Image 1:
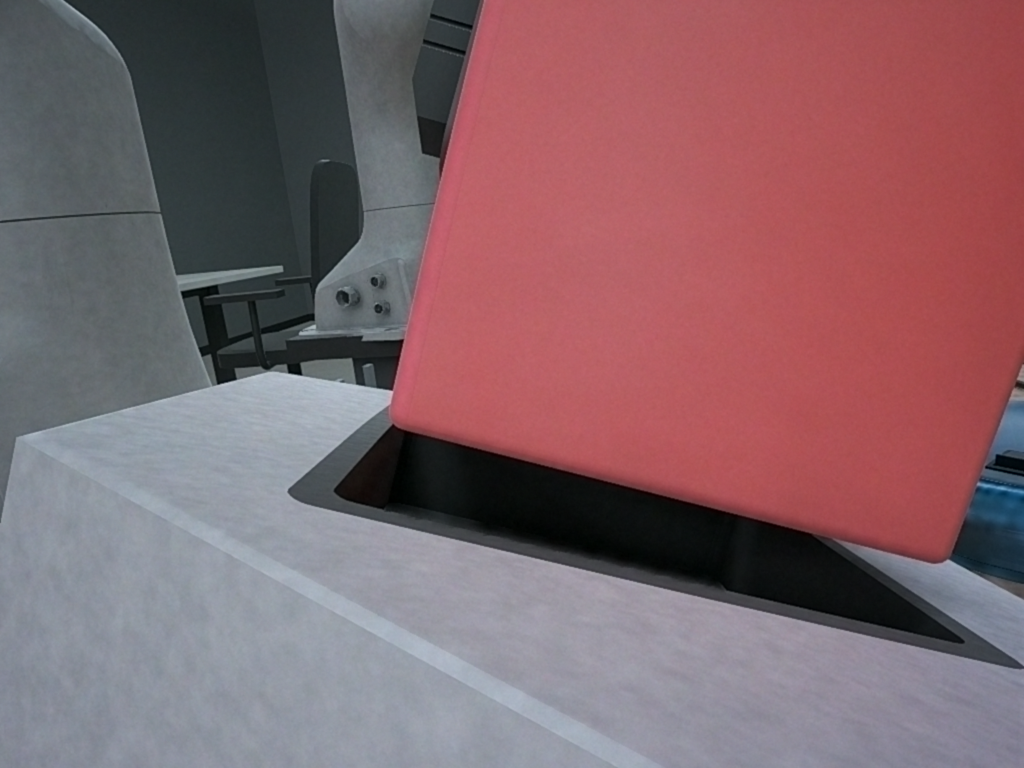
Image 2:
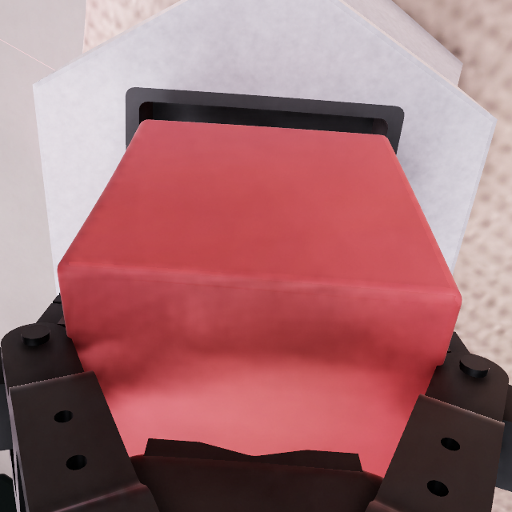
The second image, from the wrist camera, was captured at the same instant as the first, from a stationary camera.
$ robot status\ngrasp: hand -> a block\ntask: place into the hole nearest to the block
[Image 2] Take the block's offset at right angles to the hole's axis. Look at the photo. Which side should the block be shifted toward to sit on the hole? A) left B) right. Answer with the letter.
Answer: A
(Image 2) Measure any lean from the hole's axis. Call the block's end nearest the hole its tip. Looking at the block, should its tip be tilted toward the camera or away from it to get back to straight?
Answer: away
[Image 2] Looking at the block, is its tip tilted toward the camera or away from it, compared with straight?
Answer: toward
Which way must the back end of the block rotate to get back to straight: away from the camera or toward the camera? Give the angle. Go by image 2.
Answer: Toward the camera, 3°
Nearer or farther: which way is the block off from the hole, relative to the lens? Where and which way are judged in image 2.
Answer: Nearer
